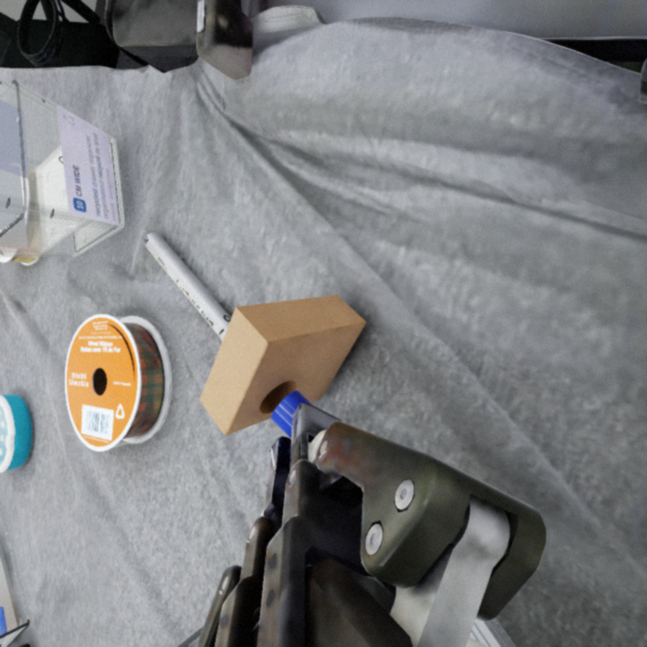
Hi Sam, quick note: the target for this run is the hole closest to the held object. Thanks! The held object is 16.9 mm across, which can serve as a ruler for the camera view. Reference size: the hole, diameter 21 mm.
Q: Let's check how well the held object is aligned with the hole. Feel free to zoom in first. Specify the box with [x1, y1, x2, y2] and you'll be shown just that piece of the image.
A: [220, 340, 320, 440]
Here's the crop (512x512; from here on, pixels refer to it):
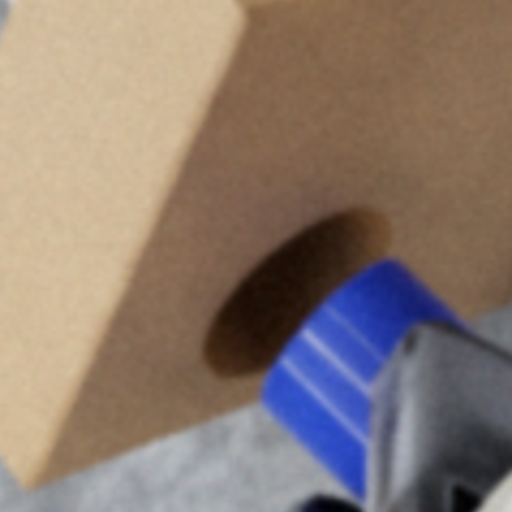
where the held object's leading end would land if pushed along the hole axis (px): x=277, y=267
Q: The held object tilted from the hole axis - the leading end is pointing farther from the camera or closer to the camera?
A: closer
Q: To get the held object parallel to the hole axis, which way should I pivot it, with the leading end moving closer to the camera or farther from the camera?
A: farther
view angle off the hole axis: 66.0°
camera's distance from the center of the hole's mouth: 20.3 cm
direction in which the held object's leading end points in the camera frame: [-0.73, -0.61, 0.30]
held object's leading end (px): x=330, y=331
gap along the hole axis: 7.8 mm
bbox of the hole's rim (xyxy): [203, 207, 392, 377]
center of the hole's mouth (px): x=299, y=293
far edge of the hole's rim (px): x=328, y=328
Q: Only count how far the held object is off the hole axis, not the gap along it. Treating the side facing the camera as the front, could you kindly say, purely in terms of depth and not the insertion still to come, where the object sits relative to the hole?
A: In front of it
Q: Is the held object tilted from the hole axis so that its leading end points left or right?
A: left
